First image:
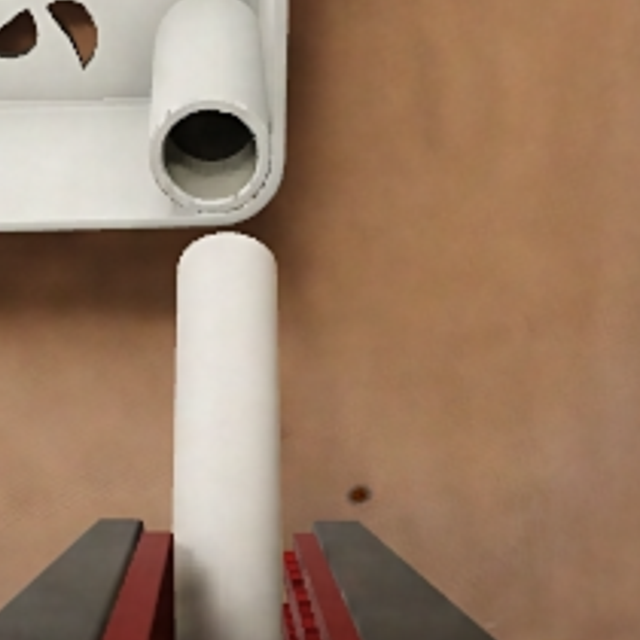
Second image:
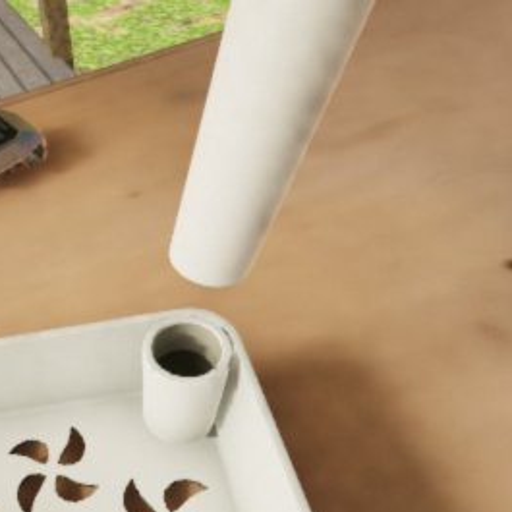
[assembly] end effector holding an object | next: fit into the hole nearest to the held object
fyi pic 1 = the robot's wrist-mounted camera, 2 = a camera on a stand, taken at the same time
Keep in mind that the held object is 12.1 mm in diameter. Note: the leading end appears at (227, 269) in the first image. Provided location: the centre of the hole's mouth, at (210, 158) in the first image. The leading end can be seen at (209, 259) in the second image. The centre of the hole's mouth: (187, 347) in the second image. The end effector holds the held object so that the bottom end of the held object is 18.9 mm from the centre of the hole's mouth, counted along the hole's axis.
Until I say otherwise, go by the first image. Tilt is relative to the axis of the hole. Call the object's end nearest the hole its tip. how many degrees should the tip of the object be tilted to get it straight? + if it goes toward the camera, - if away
-9°

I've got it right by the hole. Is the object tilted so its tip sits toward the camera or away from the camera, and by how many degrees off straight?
Tip toward the camera, 9°
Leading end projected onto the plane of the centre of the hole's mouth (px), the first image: (226, 174)
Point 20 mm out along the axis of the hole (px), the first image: (210, 259)

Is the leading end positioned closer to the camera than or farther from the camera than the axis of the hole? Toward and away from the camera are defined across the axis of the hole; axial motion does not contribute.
Farther

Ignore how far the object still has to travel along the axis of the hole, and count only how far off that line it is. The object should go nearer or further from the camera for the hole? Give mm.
Nearer, 2 mm.
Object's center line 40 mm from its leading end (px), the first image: (227, 554)
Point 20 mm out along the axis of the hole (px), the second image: (198, 265)

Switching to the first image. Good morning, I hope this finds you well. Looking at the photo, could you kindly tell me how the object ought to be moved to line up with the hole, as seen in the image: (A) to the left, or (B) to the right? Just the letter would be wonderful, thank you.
A

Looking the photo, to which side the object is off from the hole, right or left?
Right
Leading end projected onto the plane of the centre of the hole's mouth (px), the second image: (197, 337)
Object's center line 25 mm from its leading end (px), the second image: (275, 71)

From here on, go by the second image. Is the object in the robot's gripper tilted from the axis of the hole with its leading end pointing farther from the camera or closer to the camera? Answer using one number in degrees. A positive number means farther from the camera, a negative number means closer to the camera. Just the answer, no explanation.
-2

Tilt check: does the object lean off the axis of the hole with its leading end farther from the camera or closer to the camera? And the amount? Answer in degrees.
Closer, 2°
